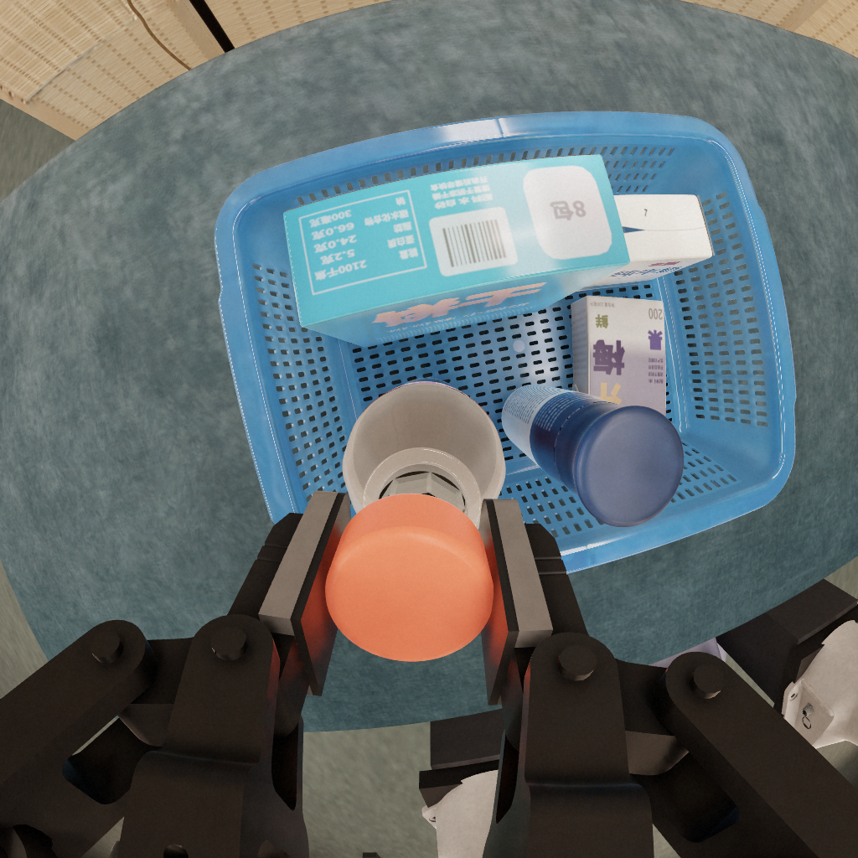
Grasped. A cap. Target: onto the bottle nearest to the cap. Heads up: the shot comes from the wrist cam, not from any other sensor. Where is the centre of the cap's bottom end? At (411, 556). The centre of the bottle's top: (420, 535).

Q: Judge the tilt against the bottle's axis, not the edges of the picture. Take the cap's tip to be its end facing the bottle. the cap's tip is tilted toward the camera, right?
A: yes
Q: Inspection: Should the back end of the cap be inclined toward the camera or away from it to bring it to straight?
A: The back end should be inclined 6.2° toward the camera.
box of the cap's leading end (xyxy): [340, 491, 483, 611]
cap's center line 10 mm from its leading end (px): (410, 584)
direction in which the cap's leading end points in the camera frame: [-0.01, -0.25, 0.97]
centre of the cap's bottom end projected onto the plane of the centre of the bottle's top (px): (413, 535)
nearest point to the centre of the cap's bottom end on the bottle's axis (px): (419, 556)
